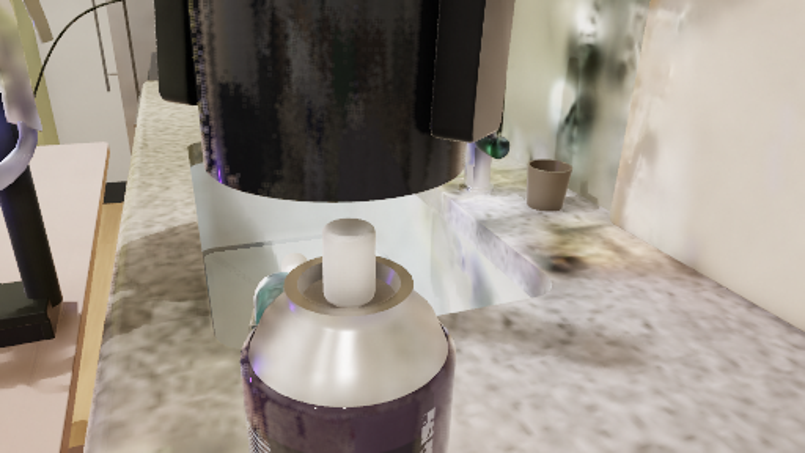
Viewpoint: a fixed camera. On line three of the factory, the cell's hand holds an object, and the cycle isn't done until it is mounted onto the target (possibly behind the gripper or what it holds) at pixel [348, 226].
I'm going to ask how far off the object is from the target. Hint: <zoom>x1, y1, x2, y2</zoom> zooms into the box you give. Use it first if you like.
<zoom>170, 0, 570, 400</zoom>
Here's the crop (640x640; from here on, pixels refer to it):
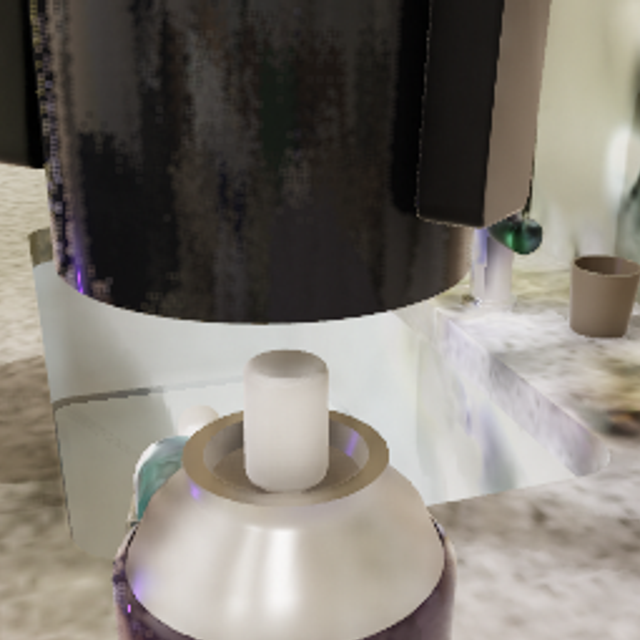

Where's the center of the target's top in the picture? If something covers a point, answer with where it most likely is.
(285, 362)

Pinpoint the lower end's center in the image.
(268, 251)

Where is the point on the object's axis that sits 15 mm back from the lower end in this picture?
(266, 132)

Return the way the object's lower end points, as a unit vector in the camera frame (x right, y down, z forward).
[-0.03, 0.92, 0.40]

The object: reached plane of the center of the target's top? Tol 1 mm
no

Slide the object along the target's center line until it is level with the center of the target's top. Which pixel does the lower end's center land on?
(270, 373)

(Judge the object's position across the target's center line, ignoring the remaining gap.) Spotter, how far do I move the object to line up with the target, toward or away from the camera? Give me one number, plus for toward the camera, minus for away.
-4 mm

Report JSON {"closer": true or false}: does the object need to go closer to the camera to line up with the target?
{"closer": false}

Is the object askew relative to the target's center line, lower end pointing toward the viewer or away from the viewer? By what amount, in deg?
0°
